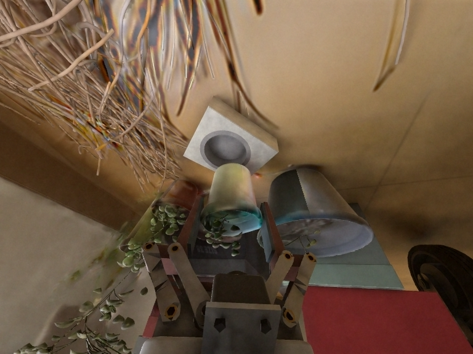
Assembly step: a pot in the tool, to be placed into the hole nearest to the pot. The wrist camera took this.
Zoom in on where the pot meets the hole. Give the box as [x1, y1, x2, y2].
[110, 100, 320, 310]
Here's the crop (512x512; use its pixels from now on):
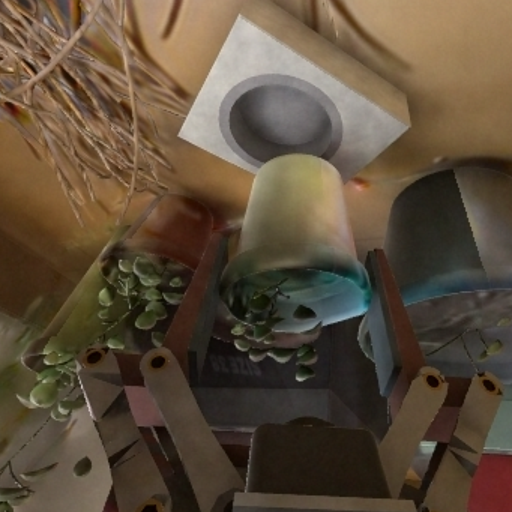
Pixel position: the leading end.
(298, 183)
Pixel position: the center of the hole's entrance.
(280, 130)
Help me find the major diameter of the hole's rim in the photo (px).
104
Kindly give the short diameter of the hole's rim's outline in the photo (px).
81
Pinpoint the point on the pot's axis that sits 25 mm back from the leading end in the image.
(297, 218)
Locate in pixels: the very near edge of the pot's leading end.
(305, 152)
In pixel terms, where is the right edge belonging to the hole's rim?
(331, 139)
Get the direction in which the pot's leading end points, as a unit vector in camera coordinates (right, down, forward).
[0.00, -0.74, 0.67]
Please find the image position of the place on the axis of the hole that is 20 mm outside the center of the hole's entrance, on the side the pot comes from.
(275, 154)
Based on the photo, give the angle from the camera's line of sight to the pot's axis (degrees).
47
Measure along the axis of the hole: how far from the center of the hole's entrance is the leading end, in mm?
15 mm
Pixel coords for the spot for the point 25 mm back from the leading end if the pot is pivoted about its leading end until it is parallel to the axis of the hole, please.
(293, 217)
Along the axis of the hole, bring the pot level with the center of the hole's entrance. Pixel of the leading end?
(301, 164)
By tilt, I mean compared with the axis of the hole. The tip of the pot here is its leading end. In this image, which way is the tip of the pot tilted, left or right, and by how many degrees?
Left, 5 degrees
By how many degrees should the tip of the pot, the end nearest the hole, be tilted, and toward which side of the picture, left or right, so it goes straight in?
5° to the right
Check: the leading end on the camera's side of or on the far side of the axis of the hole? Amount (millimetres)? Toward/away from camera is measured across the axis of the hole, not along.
23 mm to the far side
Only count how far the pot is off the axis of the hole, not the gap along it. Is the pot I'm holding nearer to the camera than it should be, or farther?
It's farther than it should be.
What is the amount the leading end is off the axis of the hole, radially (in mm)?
28
